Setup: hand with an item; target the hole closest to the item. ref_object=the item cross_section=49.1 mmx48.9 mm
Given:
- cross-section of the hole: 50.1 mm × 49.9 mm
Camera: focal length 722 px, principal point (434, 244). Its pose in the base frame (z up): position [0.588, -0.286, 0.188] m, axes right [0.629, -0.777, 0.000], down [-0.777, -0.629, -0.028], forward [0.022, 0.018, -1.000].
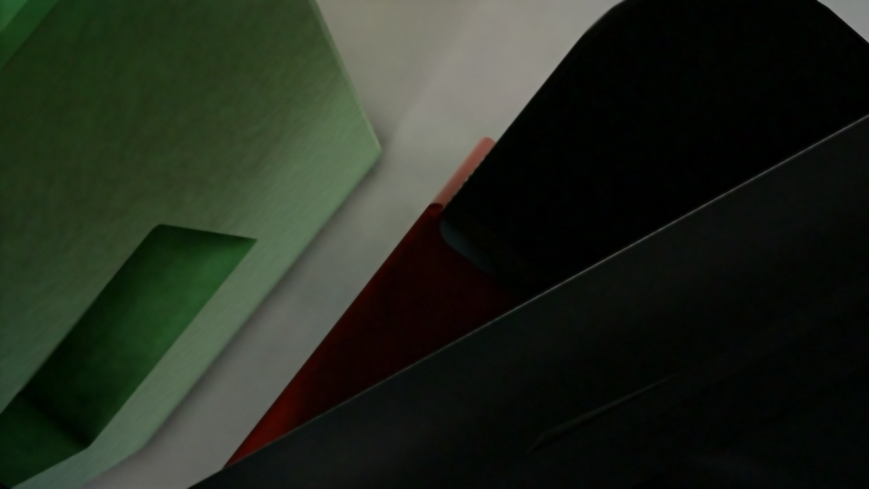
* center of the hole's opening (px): (115, 360)
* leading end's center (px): (367, 283)
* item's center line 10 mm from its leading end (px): (419, 324)
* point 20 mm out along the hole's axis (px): (216, 443)
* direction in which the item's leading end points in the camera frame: [-0.79, -0.62, -0.04]

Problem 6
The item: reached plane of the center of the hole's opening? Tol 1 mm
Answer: no
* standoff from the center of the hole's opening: 23 mm
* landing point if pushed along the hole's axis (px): (252, 190)
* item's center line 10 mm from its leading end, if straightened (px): (418, 325)

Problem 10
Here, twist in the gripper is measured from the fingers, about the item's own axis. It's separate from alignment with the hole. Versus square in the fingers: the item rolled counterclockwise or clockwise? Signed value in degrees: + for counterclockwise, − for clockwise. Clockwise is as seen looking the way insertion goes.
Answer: 6

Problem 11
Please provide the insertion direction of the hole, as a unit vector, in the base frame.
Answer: [0.00, 1.00, 0.00]

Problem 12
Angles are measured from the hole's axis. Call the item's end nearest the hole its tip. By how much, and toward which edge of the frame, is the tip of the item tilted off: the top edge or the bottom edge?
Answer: 2° toward the bottom edge

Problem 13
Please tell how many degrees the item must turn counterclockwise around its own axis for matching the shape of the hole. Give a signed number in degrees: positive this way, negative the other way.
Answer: -22

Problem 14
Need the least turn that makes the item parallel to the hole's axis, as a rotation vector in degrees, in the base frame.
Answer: [-3, 0, -1]

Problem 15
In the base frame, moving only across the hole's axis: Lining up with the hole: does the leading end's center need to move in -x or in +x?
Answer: -x

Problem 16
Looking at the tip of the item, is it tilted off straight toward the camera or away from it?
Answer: Toward

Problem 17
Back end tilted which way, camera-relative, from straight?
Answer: Away from the camera.

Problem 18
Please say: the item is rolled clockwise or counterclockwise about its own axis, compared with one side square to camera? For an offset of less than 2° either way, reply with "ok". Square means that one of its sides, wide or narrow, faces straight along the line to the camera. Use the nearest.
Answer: counterclockwise
